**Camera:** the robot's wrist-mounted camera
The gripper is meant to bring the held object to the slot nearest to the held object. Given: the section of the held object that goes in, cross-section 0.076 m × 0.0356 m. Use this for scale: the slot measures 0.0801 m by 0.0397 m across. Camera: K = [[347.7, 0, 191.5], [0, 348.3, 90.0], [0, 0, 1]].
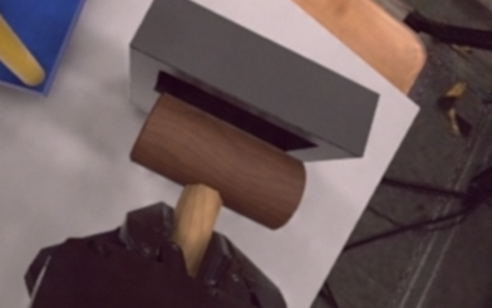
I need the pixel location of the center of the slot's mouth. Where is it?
(228, 115)
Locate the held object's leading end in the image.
(229, 128)
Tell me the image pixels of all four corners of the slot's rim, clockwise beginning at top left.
(159, 68), (321, 146), (283, 152), (152, 90)
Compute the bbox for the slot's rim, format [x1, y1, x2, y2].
[152, 68, 321, 152]
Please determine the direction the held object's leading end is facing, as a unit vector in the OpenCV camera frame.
[0.39, -0.81, 0.44]
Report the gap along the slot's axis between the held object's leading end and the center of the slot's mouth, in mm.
5 mm
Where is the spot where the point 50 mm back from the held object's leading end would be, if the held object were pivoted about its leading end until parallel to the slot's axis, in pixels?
(189, 226)
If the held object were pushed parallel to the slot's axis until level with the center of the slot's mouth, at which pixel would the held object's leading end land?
(232, 119)
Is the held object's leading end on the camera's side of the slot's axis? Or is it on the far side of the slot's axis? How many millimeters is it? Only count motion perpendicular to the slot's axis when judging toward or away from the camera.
Can't tell exactly from this view: probably between 3 mm to the camera's side and 8 mm to the far side. I'd look again from closer, or from another side.
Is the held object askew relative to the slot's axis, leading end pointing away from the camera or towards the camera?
Away
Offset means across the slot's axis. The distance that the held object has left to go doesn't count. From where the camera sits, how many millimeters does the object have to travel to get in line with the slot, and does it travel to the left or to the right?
3 mm, to the left
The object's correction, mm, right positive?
-3 mm
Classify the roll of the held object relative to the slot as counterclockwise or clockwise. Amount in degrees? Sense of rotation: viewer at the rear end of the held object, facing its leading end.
Counterclockwise, 2°
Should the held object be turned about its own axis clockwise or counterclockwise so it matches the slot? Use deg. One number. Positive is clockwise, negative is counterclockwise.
2
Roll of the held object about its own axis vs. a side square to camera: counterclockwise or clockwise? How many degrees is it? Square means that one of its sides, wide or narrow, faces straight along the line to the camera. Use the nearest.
Clockwise, 10°
